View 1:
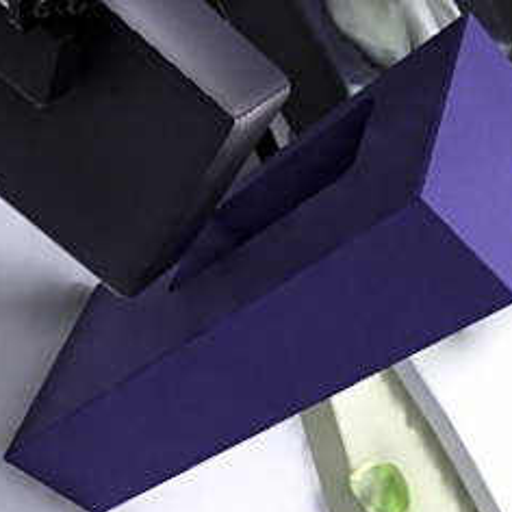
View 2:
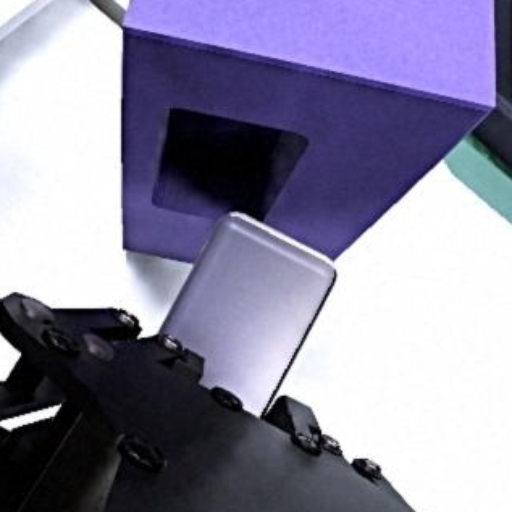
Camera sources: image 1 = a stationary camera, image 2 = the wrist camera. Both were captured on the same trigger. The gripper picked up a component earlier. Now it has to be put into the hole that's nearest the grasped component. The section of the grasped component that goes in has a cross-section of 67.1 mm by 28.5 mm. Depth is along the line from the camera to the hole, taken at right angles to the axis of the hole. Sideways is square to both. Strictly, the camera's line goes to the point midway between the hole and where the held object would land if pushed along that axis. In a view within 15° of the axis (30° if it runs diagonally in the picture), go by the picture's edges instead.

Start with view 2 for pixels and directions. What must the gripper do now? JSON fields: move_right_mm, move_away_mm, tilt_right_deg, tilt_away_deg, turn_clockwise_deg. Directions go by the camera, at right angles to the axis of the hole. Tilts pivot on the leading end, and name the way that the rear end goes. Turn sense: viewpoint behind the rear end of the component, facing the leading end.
{"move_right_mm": -16.4, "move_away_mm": -0.9, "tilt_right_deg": 18, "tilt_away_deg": -14, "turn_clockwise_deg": 1}
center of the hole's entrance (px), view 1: (267, 197)
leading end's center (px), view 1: (210, 200)
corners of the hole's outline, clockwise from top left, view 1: (201, 219), (378, 90), (351, 170), (164, 298)
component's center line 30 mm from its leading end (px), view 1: (109, 113)
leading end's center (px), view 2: (274, 238)
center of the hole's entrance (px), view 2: (218, 177)
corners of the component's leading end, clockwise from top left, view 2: (231, 206), (342, 263), (303, 261), (225, 220)
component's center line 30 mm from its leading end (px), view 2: (218, 343)
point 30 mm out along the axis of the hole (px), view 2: (198, 290)
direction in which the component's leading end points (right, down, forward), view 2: [0.46, -0.86, 0.22]
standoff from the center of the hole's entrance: 13 mm
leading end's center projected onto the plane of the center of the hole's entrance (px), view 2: (281, 189)
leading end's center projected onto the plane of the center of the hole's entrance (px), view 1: (252, 237)

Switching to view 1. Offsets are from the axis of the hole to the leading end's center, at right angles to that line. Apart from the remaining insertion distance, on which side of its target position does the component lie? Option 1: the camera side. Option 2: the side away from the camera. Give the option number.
1

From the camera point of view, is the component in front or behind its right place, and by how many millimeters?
In front, 13 mm
